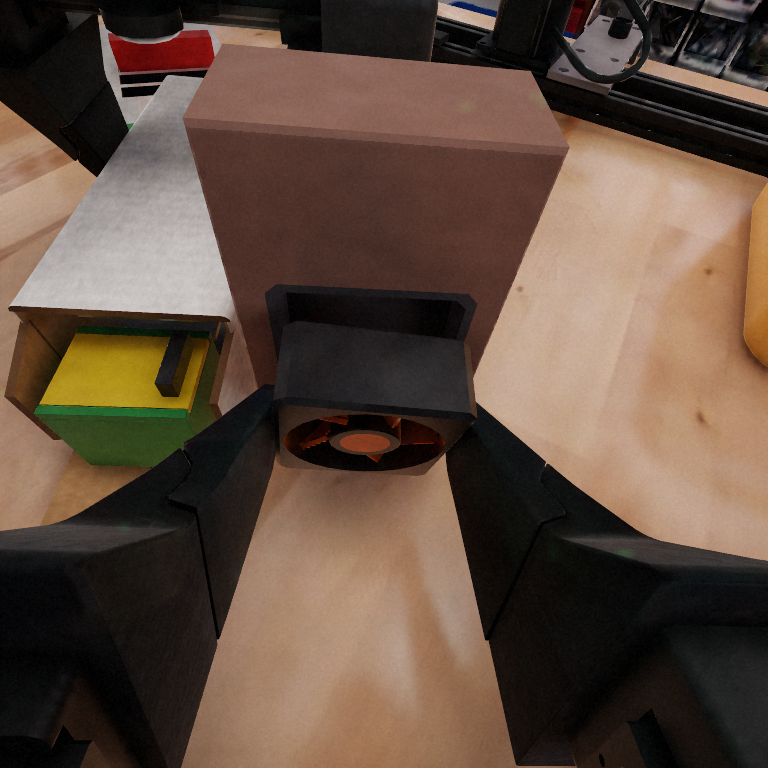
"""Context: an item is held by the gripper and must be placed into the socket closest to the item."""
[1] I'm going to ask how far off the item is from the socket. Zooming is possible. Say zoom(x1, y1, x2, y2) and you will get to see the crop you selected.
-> zoom(160, 170, 540, 550)
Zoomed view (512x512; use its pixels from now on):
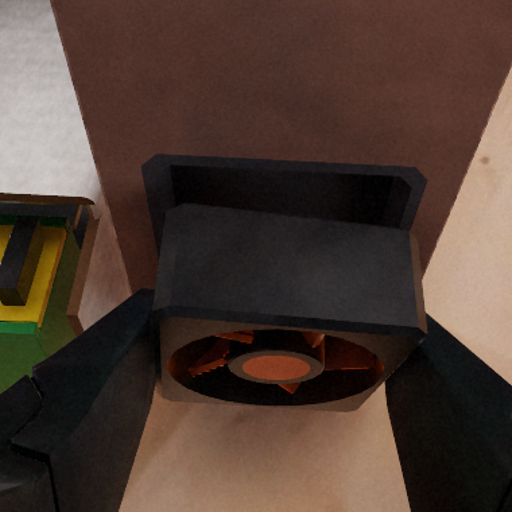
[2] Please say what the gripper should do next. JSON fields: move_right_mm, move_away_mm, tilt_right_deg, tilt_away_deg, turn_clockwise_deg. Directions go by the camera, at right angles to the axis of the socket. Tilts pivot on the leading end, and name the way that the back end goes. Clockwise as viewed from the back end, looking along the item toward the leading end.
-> {"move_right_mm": 0.3, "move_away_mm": -0.6, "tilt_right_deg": 1, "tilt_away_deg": -7, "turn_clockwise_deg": -6}
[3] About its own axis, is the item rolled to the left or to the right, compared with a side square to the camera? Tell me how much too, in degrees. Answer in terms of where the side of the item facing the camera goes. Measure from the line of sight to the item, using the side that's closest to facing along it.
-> Right, 8.4°
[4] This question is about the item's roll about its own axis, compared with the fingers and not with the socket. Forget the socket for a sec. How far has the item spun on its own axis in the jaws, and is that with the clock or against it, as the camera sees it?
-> 6.3 degrees with the clock
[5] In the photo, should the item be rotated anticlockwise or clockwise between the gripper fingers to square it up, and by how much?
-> It should be rotated 6.3° anticlockwise between the fingers.
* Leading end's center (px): (278, 275)
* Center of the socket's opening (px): (280, 252)
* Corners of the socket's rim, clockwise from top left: (154, 164), (415, 177), (370, 315), (178, 309)
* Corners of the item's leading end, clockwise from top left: (166, 195), (422, 226), (354, 329), (167, 312)
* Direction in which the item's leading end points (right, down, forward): [0.00, -0.88, 0.48]
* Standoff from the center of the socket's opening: 5.1 mm
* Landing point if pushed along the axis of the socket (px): (278, 254)
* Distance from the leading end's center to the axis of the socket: 0.7 mm
